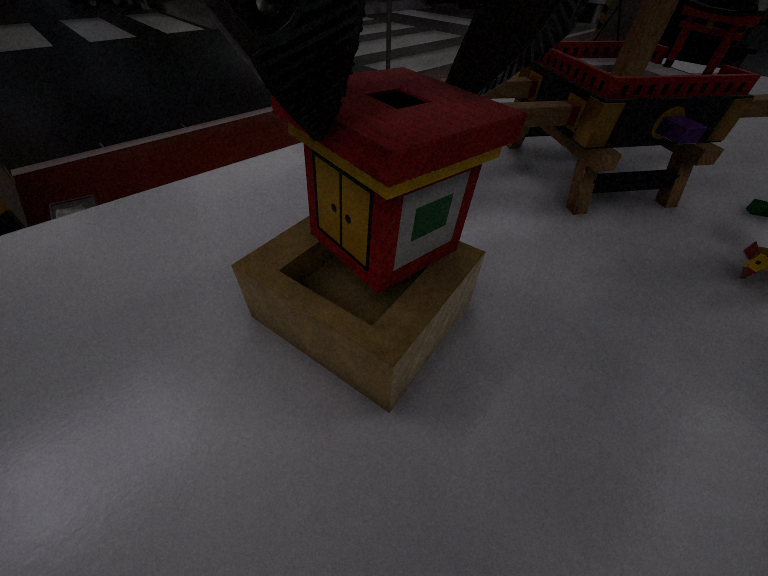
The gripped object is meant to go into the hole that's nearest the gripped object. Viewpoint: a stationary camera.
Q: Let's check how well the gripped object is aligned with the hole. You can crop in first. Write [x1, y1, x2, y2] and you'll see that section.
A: [140, 0, 530, 390]
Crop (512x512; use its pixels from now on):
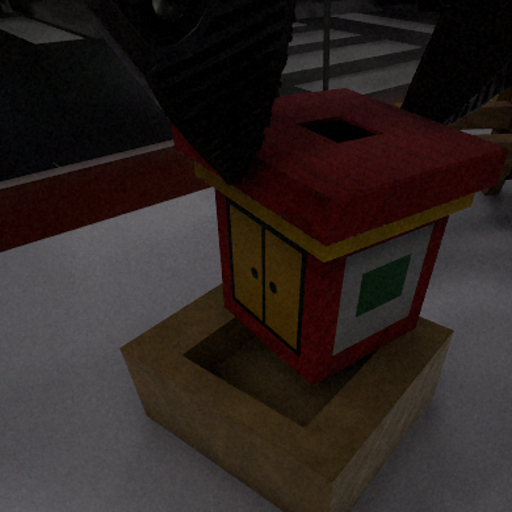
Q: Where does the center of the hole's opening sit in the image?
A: (289, 345)
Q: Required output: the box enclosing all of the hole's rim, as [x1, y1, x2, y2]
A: [181, 285, 391, 428]
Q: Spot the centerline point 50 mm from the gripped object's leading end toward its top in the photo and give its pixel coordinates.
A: (333, 191)
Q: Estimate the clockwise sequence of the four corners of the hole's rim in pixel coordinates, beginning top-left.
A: (181, 355), (279, 285), (391, 336), (304, 428)
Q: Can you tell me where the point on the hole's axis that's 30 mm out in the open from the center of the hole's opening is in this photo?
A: (287, 276)
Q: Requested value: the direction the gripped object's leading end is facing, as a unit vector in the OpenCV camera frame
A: [-0.08, 0.70, 0.71]
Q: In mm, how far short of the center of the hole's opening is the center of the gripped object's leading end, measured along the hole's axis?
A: 2.3 mm
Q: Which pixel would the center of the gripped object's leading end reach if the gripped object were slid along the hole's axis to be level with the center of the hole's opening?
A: (319, 322)
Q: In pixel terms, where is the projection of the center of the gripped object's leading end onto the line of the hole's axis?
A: (289, 340)
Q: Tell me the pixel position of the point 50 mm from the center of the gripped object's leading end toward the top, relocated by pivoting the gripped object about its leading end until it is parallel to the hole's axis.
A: (324, 191)
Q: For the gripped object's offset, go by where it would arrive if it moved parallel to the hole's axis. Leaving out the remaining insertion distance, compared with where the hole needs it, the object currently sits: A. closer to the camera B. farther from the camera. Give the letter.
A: B
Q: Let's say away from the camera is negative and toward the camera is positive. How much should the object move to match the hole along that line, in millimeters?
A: +13.7 mm
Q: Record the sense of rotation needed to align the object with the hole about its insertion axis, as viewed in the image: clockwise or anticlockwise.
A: anticlockwise
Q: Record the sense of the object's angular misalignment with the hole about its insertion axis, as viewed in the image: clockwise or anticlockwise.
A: clockwise
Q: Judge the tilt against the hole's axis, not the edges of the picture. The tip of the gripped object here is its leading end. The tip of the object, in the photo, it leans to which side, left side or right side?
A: left
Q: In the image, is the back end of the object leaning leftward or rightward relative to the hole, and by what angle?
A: Rightward, 3°
